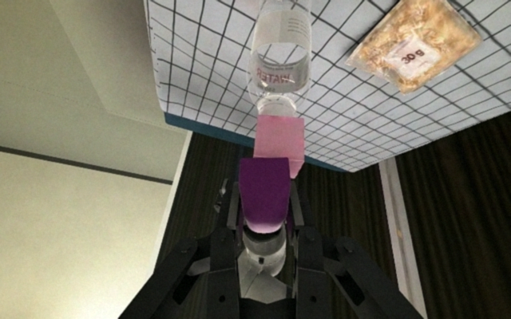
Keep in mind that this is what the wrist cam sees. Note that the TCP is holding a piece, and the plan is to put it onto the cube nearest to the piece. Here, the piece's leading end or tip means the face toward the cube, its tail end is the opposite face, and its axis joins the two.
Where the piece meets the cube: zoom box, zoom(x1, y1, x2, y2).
zoom(210, 130, 330, 250)
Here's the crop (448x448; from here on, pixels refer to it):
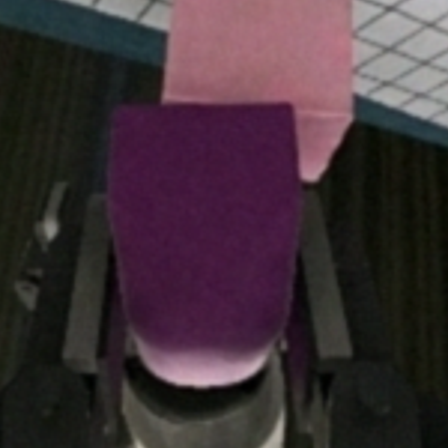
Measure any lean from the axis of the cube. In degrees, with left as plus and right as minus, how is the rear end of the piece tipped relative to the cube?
-7°
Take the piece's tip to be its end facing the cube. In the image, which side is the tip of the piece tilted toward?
Left
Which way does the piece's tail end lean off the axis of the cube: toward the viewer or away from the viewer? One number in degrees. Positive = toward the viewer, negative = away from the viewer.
+4
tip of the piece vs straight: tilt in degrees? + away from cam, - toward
+4°
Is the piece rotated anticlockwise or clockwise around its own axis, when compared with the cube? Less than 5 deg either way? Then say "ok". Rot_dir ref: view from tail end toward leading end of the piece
ok
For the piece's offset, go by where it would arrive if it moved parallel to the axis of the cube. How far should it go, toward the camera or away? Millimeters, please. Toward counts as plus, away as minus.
+8.1 mm
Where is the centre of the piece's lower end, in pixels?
(203, 176)
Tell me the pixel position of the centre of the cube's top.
(248, 146)
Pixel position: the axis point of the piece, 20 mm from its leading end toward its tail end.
(205, 273)
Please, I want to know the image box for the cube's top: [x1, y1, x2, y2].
[159, 99, 355, 184]
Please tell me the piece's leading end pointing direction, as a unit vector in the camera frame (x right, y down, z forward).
[0.00, -0.88, 0.48]
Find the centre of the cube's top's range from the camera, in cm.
14.5 cm
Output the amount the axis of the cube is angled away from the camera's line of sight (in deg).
68
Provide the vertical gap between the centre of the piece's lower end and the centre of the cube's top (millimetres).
4.2
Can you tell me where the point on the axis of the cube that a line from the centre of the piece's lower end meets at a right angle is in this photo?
(246, 166)
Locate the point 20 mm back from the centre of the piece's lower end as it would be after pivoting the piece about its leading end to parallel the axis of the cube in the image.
(193, 274)
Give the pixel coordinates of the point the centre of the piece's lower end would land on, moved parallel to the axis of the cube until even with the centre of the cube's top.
(205, 157)
